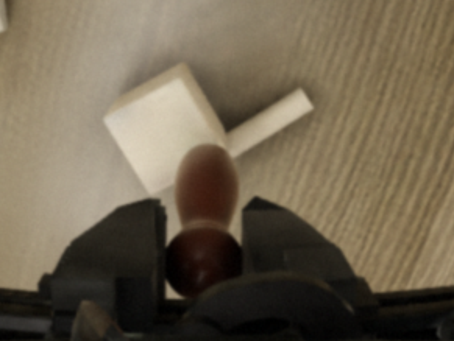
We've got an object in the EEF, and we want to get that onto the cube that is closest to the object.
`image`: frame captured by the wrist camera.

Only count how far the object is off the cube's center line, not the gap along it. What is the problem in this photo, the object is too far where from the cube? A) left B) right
B
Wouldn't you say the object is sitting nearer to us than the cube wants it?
No
